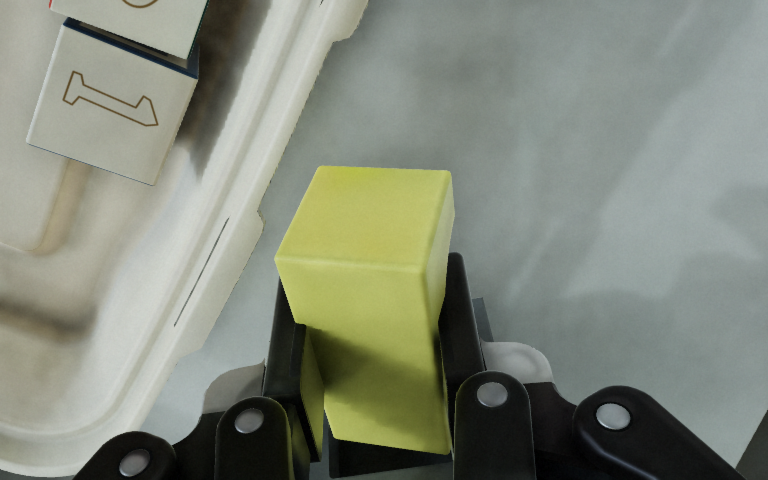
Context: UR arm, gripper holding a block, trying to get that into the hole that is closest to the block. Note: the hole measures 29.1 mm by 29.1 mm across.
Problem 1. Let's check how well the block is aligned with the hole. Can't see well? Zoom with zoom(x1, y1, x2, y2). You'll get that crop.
zoom(110, 20, 570, 480)
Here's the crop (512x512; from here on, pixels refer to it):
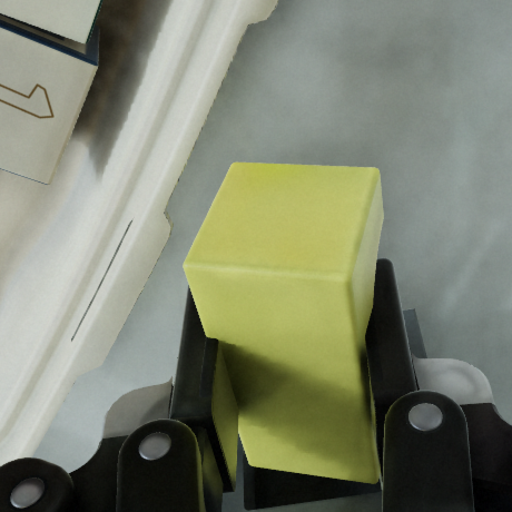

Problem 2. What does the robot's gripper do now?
Twist the block 18° counterclockwise, as seen from its back end. Move the block 5 mm left and 2 mm towards the camera. Then push it straight in.

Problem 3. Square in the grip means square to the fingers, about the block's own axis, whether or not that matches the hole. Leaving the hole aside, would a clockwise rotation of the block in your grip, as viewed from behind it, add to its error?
Yes

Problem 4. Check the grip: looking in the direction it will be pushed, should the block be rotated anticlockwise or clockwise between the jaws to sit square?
It should be rotated anticlockwise between the jaws.

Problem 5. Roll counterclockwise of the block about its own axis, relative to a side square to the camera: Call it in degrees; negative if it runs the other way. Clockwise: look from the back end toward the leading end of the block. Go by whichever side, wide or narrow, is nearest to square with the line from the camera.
-22

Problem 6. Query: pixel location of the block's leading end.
(326,420)

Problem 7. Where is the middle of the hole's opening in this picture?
(308,441)

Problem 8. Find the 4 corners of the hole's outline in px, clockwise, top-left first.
(241,398), (364,380), (383,491), (244,511)

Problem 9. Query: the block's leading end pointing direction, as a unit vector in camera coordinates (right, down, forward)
[0.13, 0.73, 0.67]

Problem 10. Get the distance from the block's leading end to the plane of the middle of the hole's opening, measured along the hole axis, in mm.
4 mm

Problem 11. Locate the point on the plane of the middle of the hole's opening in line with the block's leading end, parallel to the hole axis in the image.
(328,430)

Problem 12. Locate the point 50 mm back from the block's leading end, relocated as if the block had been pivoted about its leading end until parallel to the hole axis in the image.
(294,253)
